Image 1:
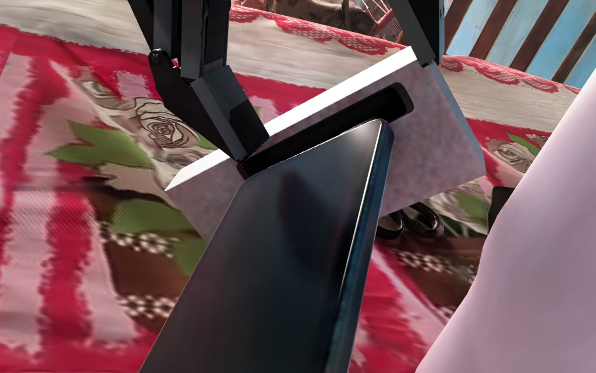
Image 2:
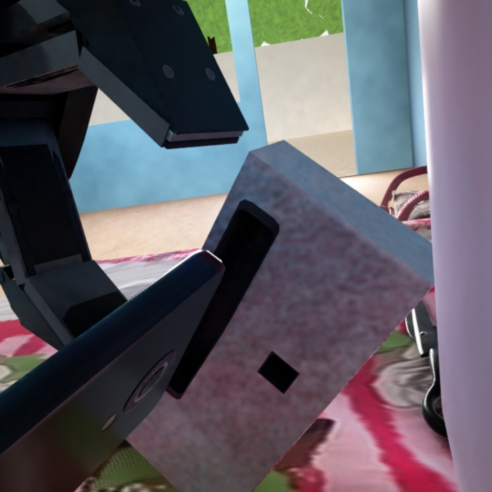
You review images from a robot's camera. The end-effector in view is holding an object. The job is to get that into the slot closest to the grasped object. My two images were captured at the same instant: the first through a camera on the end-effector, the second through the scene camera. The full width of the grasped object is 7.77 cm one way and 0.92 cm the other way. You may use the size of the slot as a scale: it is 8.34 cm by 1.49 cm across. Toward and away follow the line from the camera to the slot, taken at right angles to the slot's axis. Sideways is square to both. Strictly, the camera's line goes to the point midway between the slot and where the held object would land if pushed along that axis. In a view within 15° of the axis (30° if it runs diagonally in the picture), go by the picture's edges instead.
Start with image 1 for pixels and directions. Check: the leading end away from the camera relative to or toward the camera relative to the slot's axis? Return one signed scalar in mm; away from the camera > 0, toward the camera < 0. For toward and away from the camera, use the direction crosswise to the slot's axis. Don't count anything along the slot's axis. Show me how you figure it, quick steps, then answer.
Image 1: leading end at (314, 154), slot at (319, 140)
Image 2: leading end at (182, 332), slot at (207, 313)
Let g be the gap along the axis, d the offset away from image 1's camera, and s the offset to the right in image 1
s ≈ 0.1 mm
In image 1 it looks 6.7 mm out along the axis: 0.47 g + 0.88 d = 6.7
In image 2 it looks 10.0 mm out along the axis: 0.69 g + 0.39 d - 0.61 s = 10.0
Solving: g = 14.7 mm, d = -0.2 mm
Final answer: -0.2
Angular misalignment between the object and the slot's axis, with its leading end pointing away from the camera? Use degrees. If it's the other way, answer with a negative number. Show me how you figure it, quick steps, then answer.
If it were straight, the object would be seen about 30° from end-on
It's seen about 35° from end-on
Its back end leans 35 - 30 = 5° away from the camera, so its leading end points toward the camera
Final answer: -5
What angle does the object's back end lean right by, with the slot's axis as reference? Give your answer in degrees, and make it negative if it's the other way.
-1
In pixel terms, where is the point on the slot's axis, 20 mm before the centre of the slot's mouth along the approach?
(312, 160)
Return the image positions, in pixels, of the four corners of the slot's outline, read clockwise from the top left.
(240, 163), (393, 84), (409, 113), (257, 187)
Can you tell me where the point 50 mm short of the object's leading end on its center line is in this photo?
(285, 227)
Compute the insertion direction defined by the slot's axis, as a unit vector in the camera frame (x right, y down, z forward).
[0.20, -0.51, 0.83]
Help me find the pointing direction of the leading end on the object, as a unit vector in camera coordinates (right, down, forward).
[0.24, -0.58, 0.78]
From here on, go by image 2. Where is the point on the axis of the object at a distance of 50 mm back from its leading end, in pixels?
(59, 442)
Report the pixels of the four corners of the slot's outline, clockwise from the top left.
(240, 205), (278, 235), (182, 397), (154, 372)
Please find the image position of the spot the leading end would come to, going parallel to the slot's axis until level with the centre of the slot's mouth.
(207, 312)
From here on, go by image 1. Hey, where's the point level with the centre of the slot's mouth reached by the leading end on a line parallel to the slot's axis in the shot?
(320, 139)
